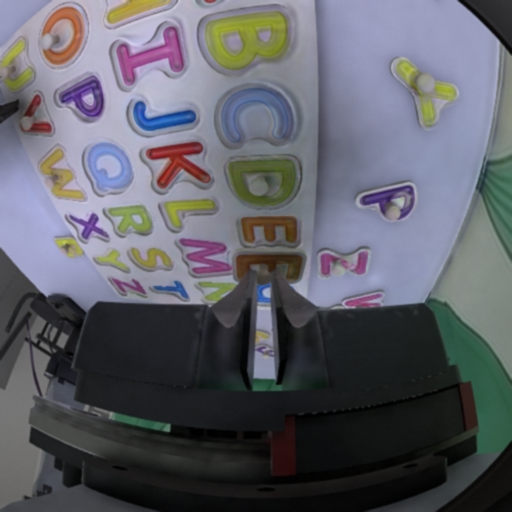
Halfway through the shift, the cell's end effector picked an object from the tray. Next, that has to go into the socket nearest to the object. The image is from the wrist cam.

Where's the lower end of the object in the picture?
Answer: (268, 265)

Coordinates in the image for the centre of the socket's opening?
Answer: (269, 232)

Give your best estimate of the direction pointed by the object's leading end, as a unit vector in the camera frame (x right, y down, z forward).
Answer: [0.01, -0.73, 0.69]

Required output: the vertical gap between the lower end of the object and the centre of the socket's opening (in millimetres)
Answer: 31.1

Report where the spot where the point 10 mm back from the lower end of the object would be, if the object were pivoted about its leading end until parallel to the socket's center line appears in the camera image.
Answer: (267, 278)

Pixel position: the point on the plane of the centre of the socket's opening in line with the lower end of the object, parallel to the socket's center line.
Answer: (271, 232)

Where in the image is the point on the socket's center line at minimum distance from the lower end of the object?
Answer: (265, 265)

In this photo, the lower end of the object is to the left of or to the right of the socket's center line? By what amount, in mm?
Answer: 1.9 mm right

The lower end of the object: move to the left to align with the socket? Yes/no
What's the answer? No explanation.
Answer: Yes

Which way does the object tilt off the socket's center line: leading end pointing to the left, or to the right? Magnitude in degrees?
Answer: 6° left

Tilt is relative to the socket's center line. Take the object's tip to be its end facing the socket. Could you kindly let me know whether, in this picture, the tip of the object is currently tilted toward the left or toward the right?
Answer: The tip is tilted toward the left.

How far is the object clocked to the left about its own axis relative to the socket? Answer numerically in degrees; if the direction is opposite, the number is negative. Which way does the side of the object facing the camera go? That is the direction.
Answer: -8

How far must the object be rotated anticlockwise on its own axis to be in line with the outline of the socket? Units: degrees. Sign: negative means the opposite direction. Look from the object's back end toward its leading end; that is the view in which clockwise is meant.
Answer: 8

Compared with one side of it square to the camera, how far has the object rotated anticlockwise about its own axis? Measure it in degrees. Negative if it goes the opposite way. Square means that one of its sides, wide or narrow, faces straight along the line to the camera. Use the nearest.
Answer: -4

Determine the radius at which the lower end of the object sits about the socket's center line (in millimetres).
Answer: 2.0
